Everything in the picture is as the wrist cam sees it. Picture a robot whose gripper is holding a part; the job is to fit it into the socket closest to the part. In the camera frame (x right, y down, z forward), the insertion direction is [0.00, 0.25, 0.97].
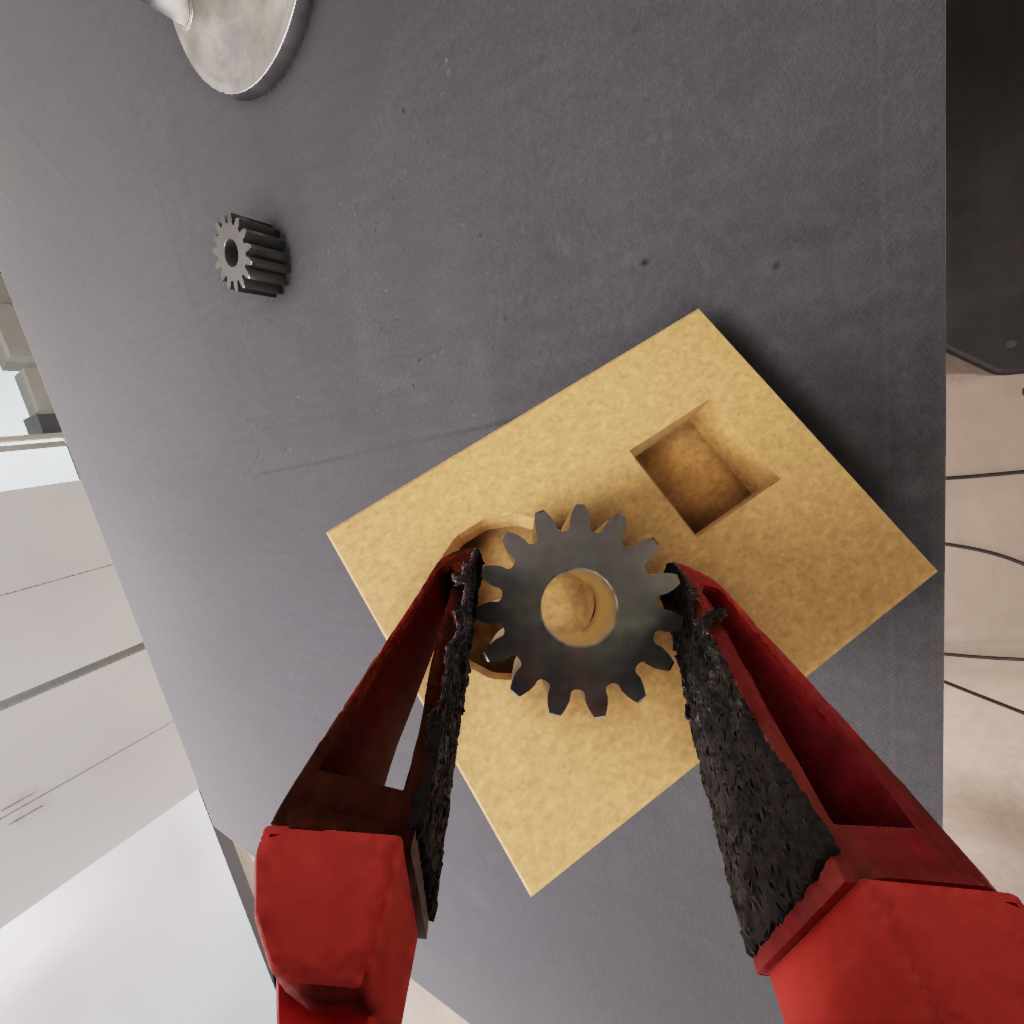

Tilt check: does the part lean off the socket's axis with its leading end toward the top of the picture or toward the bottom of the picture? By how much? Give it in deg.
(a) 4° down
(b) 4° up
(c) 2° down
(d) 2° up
b
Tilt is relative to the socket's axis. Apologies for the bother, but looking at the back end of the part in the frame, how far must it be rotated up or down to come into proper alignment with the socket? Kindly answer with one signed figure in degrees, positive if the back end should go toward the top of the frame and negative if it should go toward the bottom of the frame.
+4°
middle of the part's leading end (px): [566, 603]
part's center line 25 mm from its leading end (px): [578, 607]
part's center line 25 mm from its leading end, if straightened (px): [581, 598]
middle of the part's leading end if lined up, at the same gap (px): [512, 592]
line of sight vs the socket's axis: 4°
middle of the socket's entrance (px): [512, 593]
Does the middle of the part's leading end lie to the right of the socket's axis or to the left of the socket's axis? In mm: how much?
right, 13.9 mm
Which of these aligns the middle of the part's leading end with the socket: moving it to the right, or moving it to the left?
left
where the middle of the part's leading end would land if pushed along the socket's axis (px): [563, 604]
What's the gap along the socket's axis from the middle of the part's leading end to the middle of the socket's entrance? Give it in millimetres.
Hard to tell when looking along the axis: probably 4 to 16 mm. A side view would settle it.
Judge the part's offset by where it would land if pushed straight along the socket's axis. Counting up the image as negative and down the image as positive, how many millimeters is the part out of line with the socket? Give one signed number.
+3.0 mm
